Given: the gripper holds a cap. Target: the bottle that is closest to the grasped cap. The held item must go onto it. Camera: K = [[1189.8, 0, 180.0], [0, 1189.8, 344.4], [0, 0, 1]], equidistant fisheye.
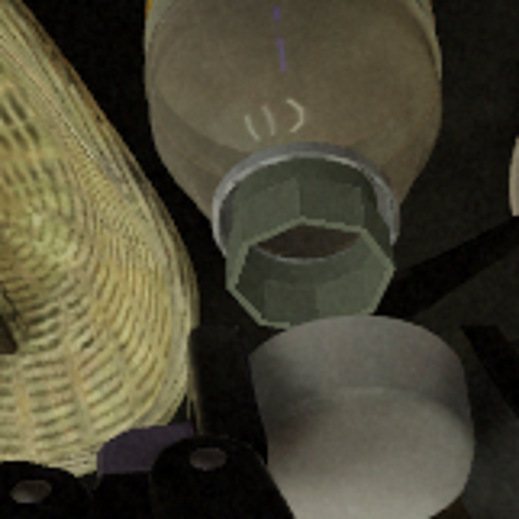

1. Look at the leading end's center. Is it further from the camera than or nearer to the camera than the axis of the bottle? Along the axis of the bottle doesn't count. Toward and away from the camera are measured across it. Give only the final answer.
nearer
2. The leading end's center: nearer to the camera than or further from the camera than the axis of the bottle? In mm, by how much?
12 mm nearer
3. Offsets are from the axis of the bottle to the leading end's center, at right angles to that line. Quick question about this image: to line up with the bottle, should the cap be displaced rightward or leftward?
It should be displaced leftward.
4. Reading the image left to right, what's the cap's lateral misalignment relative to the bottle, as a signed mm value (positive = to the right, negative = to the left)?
+4 mm
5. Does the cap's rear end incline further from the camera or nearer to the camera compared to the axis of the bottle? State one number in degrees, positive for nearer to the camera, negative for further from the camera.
+1
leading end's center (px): [348, 396]
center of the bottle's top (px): [311, 279]
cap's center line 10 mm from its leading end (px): [353, 452]
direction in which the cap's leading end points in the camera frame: [0.02, -0.74, 0.67]
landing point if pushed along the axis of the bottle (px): [328, 227]
